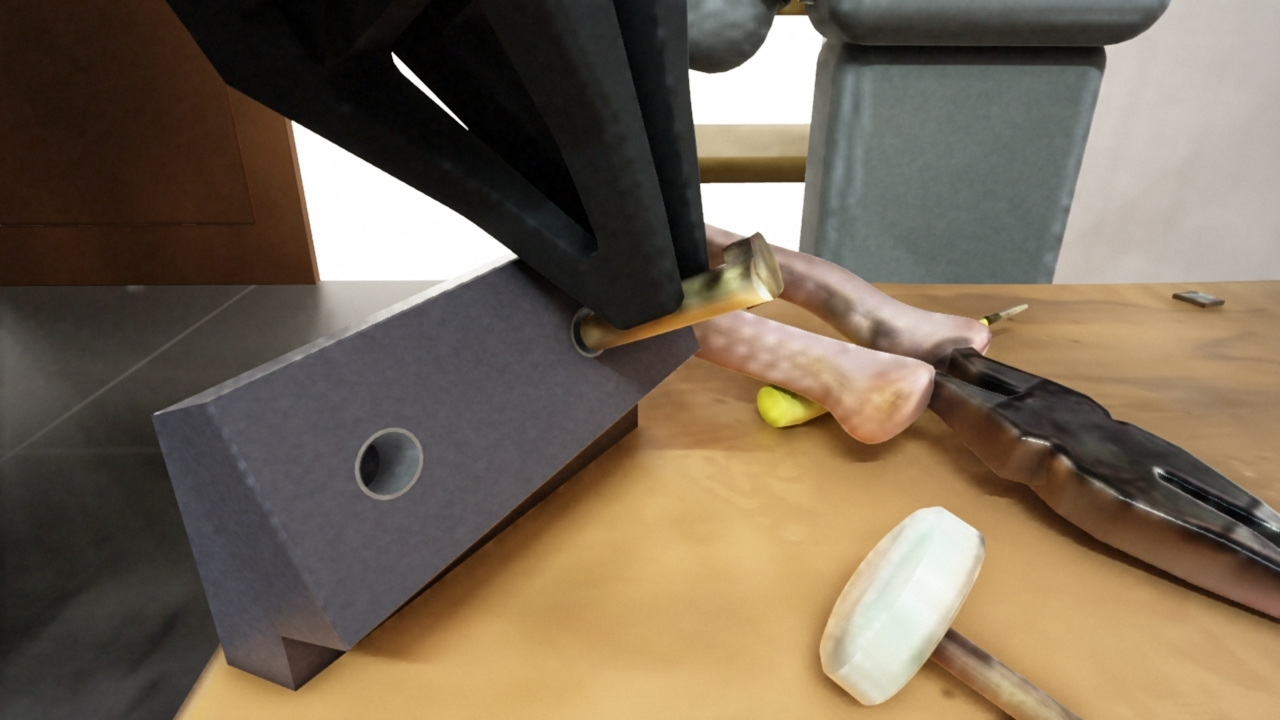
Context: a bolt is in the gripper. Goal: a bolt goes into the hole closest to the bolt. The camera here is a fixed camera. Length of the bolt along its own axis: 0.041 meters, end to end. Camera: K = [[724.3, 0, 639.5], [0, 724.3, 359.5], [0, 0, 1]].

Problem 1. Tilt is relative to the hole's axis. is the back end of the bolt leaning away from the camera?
no

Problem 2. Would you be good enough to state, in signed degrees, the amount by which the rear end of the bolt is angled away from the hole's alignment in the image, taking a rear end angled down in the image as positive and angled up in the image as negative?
-4°

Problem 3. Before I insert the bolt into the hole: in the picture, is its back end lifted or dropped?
Lifted

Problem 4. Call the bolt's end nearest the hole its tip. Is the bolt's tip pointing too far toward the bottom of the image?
Yes

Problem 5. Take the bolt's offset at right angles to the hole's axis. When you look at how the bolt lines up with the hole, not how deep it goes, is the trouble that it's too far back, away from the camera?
No

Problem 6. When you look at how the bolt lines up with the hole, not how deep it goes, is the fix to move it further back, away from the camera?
Yes
